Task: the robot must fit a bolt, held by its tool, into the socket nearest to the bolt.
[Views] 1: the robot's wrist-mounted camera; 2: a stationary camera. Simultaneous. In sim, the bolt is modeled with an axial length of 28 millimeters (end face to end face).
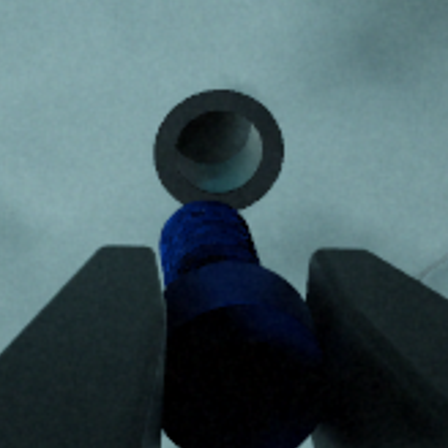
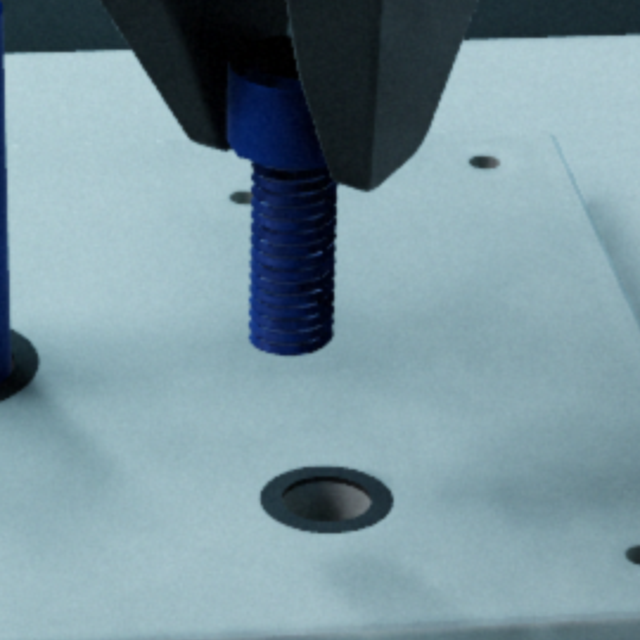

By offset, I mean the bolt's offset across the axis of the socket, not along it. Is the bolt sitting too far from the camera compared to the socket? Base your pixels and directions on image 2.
No
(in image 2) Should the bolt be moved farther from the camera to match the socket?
Yes
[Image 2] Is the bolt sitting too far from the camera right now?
No
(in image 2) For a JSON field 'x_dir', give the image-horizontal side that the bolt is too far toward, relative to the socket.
left
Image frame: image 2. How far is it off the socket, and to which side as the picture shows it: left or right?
3.8 mm to the left
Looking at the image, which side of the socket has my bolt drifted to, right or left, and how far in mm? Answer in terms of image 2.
Left, 3.8 mm
